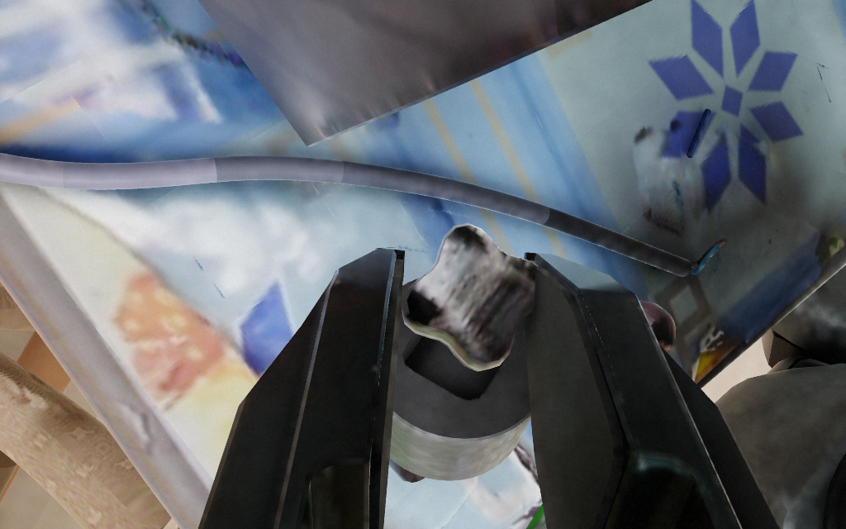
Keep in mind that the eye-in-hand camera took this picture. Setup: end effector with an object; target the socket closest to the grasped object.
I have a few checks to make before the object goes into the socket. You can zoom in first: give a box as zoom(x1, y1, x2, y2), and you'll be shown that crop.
zoom(300, 189, 640, 529)
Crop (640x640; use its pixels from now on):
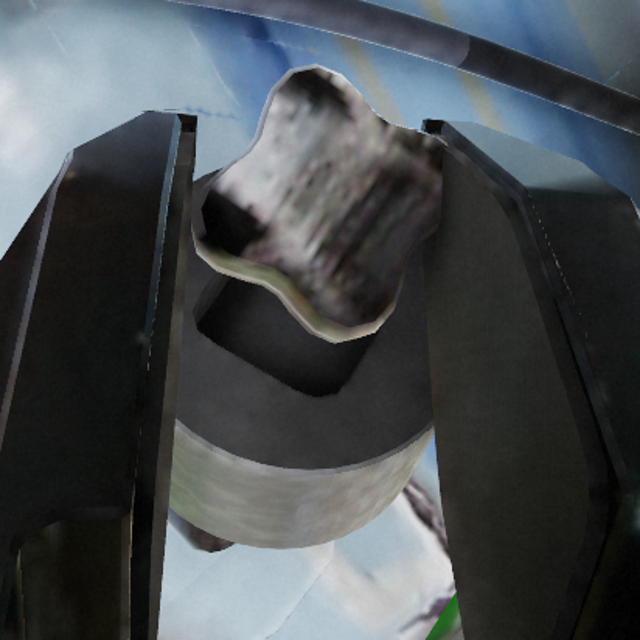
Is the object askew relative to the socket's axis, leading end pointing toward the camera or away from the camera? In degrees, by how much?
Away, 25°
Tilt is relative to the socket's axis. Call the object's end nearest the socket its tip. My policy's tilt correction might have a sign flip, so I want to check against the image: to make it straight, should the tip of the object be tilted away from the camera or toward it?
The tip should be tilted toward the camera.
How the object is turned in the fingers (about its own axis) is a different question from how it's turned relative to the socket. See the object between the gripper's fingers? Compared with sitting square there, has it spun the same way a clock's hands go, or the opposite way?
It has spun the same way as a clock's hands, by 31°.
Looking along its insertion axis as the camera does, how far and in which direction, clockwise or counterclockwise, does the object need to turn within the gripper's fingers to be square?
It needs to turn 31° counterclockwise in the fingers.
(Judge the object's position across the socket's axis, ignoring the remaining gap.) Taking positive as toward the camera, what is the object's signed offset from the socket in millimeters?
+7 mm
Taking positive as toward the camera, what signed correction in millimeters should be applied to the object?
-7 mm
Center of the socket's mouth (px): [296, 300]
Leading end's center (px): [318, 216]
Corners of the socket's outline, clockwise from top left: [268, 201], [409, 280], [329, 411], [179, 321]
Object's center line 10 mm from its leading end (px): [330, 199]
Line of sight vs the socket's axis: 30°
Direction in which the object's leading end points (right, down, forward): [-0.03, 0.20, 0.98]
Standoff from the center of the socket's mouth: 2.8 cm
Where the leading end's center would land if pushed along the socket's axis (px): [281, 356]
